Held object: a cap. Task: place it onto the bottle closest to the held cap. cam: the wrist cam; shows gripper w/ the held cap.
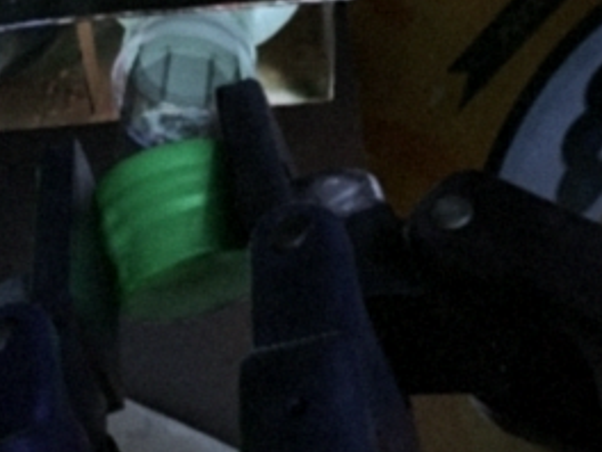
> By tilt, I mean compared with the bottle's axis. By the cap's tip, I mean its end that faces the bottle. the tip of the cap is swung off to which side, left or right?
left
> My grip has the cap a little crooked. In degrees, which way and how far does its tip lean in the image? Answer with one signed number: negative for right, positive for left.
21.3°
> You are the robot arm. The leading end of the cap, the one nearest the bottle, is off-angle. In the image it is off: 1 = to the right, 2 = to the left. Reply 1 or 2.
2
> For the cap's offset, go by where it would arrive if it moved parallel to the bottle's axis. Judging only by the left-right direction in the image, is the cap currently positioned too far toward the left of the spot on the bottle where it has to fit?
Yes
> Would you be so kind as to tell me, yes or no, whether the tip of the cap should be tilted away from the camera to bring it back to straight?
Yes
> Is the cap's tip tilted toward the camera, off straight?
Yes.
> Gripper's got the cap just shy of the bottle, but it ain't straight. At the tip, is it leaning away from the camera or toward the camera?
Toward
